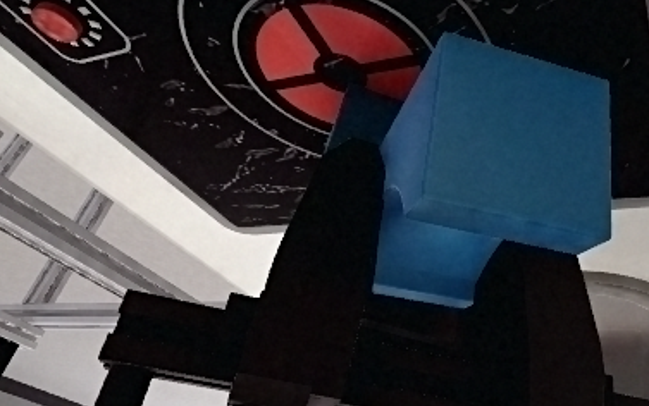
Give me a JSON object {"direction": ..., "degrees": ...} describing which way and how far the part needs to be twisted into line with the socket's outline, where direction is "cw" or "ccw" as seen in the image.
{"direction": "cw", "degrees": 5}
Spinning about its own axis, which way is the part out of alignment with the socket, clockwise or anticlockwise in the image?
It's out anticlockwise.
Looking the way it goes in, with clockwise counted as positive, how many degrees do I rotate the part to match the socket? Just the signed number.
+5
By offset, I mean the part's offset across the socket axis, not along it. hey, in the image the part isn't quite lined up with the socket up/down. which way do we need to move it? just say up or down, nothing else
down
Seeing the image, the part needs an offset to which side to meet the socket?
The left
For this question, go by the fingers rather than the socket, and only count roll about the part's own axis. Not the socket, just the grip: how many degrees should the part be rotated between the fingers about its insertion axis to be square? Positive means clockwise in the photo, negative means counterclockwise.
3°
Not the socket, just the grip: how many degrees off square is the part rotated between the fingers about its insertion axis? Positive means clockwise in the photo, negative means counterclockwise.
-3°
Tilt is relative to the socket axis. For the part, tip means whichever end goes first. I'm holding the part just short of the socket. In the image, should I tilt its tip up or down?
Down
